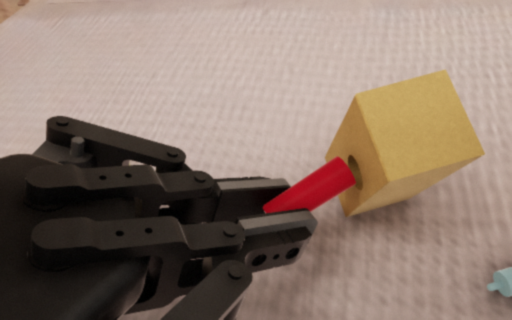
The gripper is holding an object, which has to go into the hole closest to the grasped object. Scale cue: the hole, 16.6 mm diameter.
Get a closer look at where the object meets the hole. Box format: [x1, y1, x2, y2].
[270, 130, 410, 270]
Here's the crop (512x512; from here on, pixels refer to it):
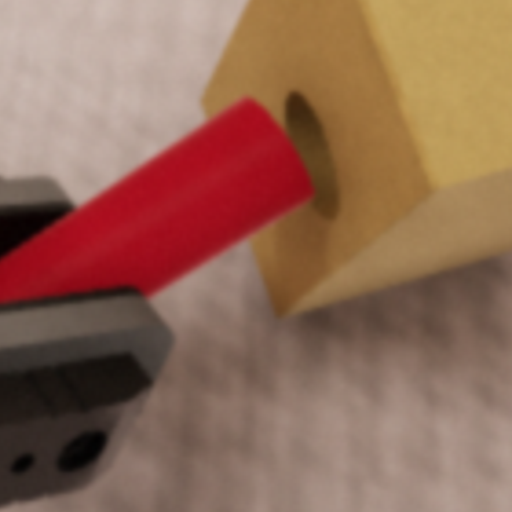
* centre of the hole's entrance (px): x=311, y=156
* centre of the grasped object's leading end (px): x=276, y=147
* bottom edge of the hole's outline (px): x=331, y=221
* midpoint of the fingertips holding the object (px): x=44, y=317
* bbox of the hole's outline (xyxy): [285, 91, 339, 221]
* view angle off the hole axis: 74°
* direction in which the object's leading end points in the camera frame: [0.84, -0.53, 0.08]
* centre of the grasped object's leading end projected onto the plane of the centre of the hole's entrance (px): x=307, y=138
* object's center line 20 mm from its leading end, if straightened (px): x=120, y=192
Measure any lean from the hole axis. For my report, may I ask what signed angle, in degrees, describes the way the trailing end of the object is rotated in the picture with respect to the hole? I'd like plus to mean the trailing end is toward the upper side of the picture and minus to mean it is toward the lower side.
-17°
